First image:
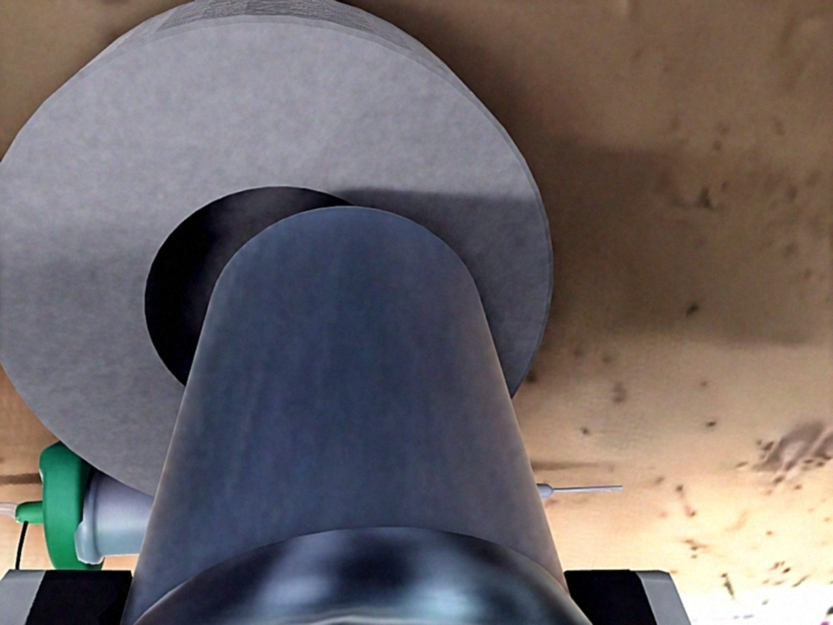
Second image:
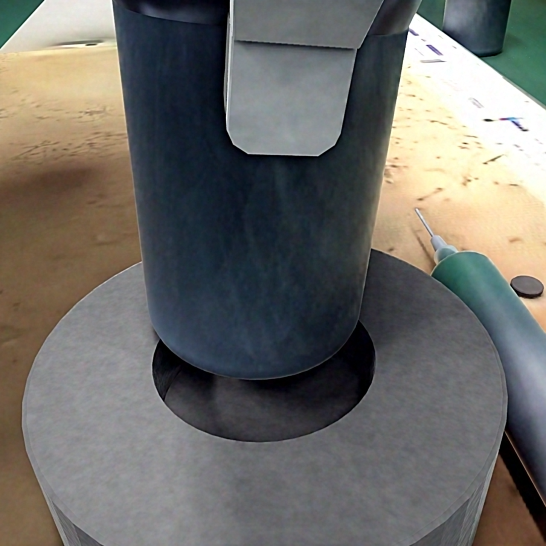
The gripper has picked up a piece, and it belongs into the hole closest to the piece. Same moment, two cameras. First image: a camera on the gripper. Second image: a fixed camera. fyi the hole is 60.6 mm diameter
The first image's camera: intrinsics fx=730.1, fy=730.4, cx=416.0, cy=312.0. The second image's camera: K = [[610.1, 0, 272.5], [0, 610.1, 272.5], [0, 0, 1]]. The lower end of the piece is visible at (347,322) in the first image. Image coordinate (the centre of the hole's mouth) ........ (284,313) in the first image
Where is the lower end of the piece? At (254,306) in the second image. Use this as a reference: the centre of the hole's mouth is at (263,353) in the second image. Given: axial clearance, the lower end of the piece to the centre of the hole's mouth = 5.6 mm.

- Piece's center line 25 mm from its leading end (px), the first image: (348,393)
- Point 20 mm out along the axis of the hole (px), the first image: (284,361)
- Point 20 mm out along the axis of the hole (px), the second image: (260,295)
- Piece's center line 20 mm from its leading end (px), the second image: (255,250)
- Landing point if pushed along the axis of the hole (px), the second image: (255,321)
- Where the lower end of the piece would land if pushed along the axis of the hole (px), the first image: (345,310)

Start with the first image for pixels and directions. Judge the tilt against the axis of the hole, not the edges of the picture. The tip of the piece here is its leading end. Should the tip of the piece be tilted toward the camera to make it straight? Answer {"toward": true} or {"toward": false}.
{"toward": false}

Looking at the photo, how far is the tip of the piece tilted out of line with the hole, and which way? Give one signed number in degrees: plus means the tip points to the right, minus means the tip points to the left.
4°

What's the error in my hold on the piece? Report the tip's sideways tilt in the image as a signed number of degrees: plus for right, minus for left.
4°

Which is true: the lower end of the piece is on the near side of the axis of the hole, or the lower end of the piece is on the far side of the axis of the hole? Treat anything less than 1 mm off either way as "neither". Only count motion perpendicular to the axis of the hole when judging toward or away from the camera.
neither

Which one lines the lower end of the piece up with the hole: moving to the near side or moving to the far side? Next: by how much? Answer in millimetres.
0.2 mm to the near side
